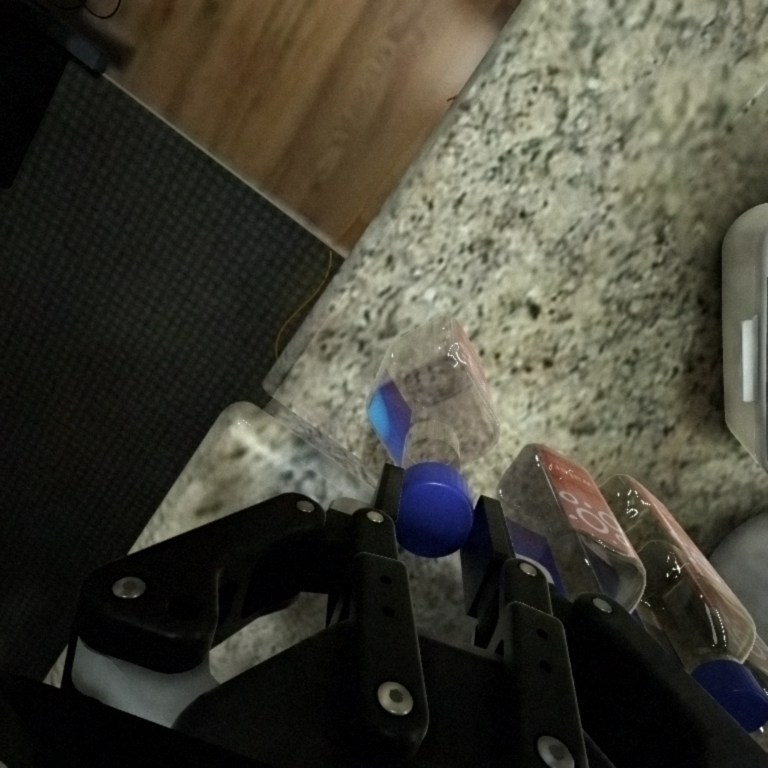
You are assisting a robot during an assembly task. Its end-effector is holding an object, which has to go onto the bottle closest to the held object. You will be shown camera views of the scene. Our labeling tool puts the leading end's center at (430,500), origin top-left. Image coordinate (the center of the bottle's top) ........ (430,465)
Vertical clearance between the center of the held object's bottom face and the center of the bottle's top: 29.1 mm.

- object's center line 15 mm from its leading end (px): (431,518)
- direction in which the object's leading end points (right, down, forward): [0.09, -0.20, 0.98]
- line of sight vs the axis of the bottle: 27.4 deg
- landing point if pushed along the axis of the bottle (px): (432,464)
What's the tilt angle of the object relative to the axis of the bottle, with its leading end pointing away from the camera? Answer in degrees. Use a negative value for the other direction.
+6.5
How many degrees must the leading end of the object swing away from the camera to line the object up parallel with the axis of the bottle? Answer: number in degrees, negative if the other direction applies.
-6.5
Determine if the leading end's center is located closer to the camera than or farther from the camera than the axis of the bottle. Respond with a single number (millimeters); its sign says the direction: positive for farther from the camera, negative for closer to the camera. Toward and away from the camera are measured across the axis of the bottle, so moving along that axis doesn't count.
-0.3
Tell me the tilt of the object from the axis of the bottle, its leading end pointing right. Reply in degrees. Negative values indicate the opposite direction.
-1.1
